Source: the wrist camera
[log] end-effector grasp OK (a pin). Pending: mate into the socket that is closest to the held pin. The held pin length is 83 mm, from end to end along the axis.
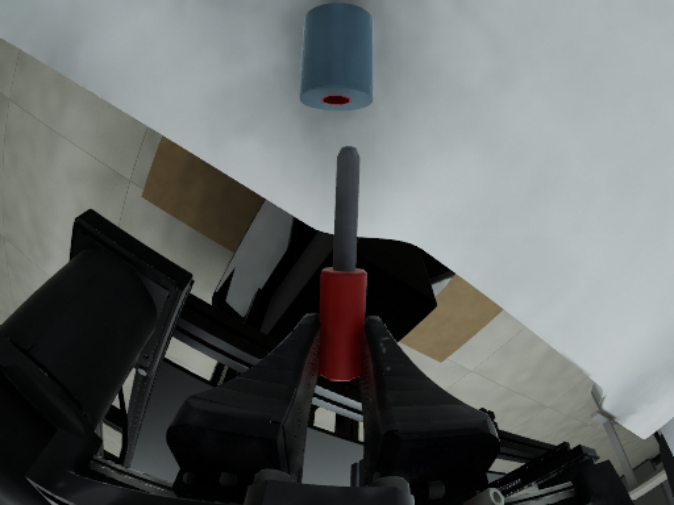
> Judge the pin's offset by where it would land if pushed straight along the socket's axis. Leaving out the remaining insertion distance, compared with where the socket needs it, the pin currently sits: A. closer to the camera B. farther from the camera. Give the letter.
B
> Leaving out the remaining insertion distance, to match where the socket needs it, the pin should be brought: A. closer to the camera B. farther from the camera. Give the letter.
A
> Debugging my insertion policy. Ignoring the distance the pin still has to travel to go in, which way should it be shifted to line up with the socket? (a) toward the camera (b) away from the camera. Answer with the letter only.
a
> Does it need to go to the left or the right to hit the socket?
left
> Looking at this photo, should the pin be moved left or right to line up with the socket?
It should be moved left.
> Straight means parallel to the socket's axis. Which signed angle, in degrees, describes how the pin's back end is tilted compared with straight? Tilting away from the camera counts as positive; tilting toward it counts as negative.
-3°
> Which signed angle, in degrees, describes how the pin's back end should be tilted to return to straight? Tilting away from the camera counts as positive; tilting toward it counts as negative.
+3°
